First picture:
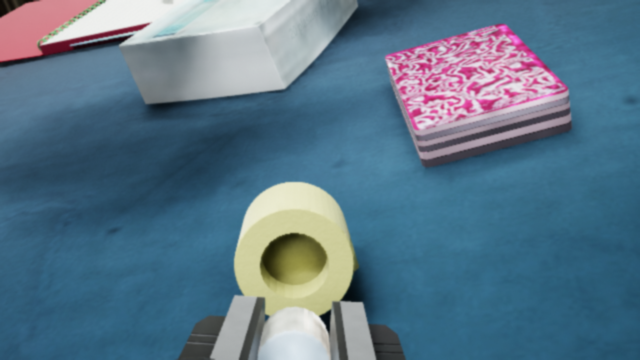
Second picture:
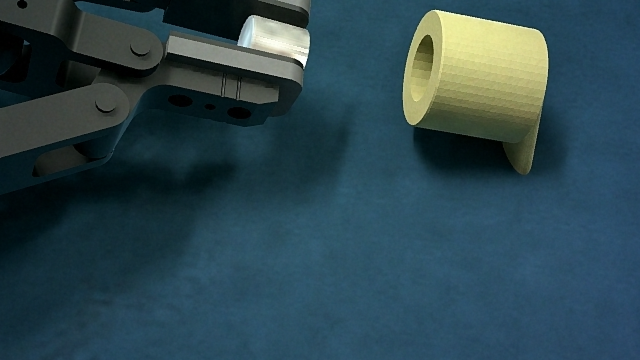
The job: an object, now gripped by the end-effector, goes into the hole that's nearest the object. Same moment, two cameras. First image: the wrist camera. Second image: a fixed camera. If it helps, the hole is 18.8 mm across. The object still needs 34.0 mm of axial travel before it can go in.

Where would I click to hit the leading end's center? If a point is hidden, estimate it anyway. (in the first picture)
[294, 340]
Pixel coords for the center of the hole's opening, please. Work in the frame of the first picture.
[294, 266]
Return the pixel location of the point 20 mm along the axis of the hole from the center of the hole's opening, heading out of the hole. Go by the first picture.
[294, 294]
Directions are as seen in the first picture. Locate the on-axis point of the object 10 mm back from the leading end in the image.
[293, 355]
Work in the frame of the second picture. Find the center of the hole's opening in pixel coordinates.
[421, 67]
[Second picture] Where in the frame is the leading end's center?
[299, 57]
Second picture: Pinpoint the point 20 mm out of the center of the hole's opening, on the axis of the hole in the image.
[353, 55]
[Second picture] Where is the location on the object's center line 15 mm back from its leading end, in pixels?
[248, 43]
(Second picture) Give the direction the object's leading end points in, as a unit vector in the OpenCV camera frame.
[0.92, 0.21, 0.32]
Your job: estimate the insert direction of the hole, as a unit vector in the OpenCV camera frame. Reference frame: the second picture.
[0.96, 0.15, 0.22]
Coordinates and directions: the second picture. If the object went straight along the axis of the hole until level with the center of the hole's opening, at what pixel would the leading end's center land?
[415, 77]
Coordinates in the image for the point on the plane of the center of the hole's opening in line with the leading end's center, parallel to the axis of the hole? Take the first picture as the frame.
[294, 284]
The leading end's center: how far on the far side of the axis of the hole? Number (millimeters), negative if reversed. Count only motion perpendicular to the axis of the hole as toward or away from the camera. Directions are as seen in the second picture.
4.5
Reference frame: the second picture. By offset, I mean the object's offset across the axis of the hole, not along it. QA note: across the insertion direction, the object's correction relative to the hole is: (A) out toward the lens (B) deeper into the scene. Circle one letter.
A
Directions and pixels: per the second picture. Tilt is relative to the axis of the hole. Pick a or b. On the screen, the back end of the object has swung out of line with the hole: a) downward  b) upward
b
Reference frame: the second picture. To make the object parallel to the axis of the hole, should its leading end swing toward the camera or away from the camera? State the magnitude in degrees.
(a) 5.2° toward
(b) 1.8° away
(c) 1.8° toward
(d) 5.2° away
a
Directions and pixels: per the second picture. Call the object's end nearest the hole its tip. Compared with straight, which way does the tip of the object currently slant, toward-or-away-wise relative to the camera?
Away from the camera
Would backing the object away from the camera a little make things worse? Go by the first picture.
Yes
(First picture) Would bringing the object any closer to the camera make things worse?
No
